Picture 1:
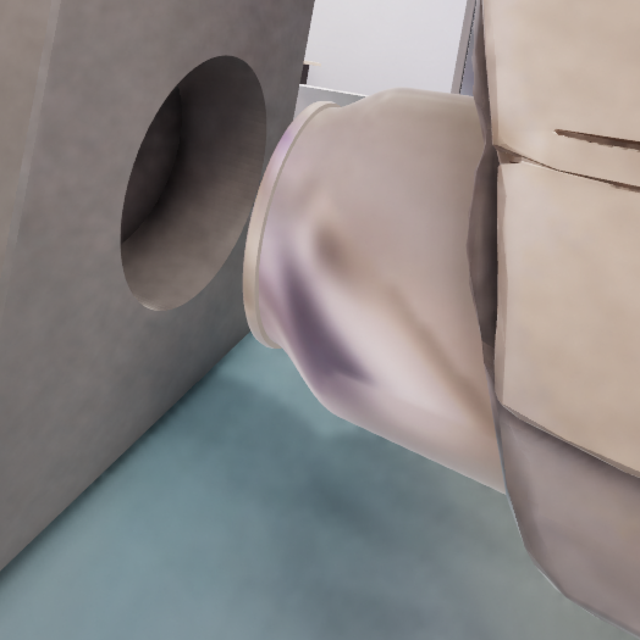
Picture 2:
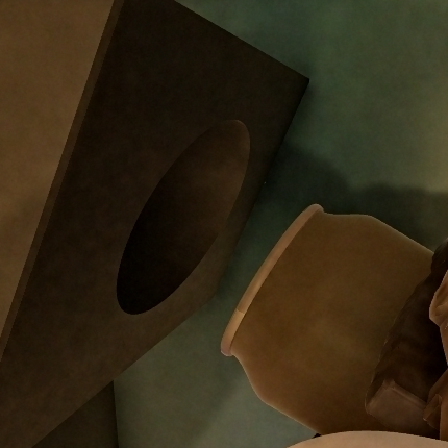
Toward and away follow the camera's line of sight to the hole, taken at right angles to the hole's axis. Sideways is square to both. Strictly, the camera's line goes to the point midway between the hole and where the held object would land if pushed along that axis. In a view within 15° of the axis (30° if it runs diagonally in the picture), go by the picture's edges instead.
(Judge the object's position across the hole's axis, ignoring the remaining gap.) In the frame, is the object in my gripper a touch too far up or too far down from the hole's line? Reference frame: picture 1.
down
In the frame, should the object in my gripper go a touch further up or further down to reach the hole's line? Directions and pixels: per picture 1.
up
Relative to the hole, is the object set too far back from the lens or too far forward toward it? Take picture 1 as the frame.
Too far forward toward the lens, 6 mm.
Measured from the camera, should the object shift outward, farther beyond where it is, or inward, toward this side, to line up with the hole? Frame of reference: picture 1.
Outward
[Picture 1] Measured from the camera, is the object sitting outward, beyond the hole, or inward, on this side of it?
Inward
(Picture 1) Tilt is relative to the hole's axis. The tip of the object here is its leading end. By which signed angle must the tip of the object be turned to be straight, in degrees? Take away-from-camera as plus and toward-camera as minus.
-3.9°
